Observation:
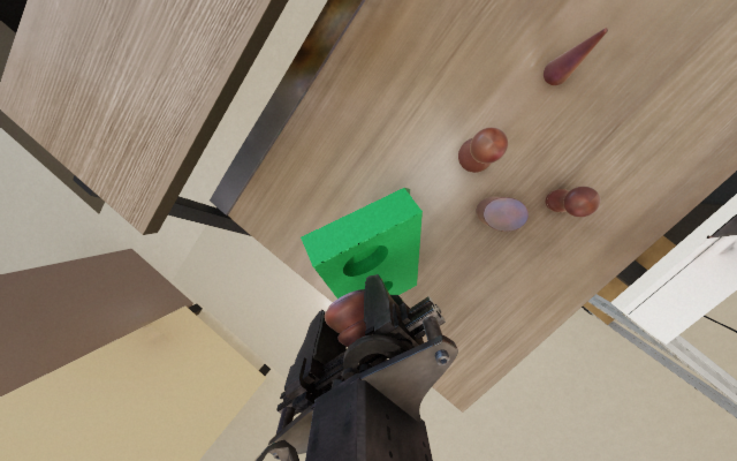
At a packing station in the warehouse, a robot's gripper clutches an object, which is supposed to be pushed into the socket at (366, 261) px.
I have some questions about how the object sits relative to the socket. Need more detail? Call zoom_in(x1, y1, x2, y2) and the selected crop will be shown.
zoom_in(200, 220, 430, 450)
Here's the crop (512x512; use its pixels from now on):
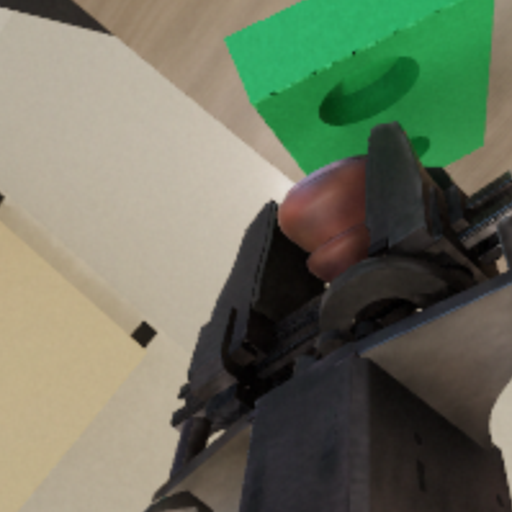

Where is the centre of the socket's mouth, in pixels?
(370, 92)

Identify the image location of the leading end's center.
(329, 179)

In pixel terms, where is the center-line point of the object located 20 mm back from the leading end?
(358, 246)

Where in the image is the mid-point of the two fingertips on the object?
(345, 187)

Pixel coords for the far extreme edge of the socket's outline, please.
(378, 113)

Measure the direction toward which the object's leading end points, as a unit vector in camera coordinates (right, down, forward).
[-0.43, -0.78, 0.45]

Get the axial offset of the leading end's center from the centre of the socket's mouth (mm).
24 mm

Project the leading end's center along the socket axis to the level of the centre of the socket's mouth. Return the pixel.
(297, 110)

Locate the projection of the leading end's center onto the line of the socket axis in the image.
(404, 155)

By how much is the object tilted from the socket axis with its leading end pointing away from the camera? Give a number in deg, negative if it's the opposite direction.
-4.2

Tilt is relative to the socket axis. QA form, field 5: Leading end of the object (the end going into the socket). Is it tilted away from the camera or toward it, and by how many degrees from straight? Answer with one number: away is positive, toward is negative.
-4.2°

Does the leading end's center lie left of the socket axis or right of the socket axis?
left

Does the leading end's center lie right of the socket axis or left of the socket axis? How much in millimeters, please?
left, 23 mm

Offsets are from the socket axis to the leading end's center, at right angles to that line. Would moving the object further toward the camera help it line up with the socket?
No
